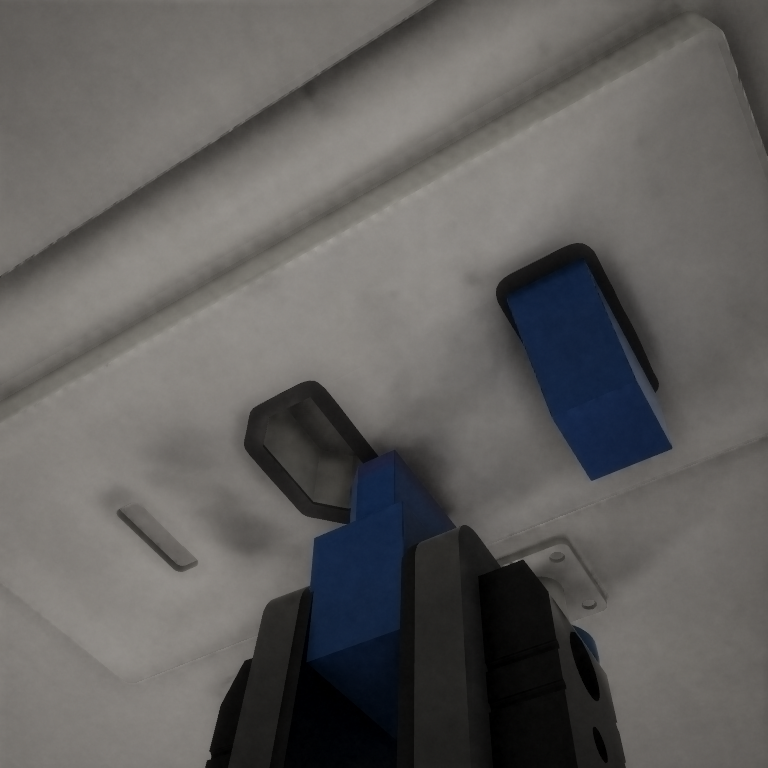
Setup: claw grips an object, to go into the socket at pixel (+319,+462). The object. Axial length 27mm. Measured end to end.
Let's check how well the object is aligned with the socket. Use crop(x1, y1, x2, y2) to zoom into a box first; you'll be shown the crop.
crop(190, 270, 620, 700)
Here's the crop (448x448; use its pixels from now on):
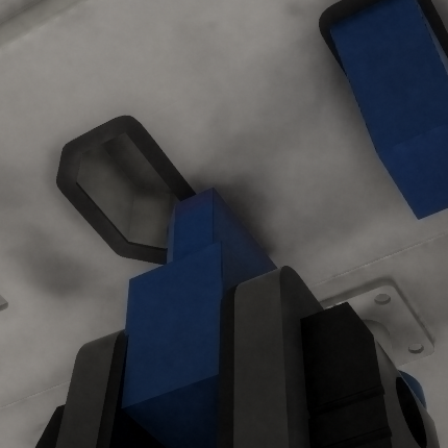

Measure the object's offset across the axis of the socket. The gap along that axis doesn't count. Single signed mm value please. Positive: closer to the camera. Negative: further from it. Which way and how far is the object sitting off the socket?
-3.5

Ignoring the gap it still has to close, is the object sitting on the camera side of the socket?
No

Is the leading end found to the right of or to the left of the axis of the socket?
Right

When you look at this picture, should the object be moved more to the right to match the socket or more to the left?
left

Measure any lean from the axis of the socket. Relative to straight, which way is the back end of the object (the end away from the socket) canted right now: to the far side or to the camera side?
Far side

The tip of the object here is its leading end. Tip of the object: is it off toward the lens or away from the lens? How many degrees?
Toward the lens, 3.5°

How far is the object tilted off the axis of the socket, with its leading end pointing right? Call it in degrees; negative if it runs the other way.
-1.4
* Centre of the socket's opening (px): (134, 200)
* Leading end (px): (222, 243)
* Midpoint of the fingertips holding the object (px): (227, 408)
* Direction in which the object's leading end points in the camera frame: [0.01, -0.62, 0.78]
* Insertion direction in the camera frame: [0.03, -0.57, 0.82]
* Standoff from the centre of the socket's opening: 3.1 mm
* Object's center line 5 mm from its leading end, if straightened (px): (222, 272)
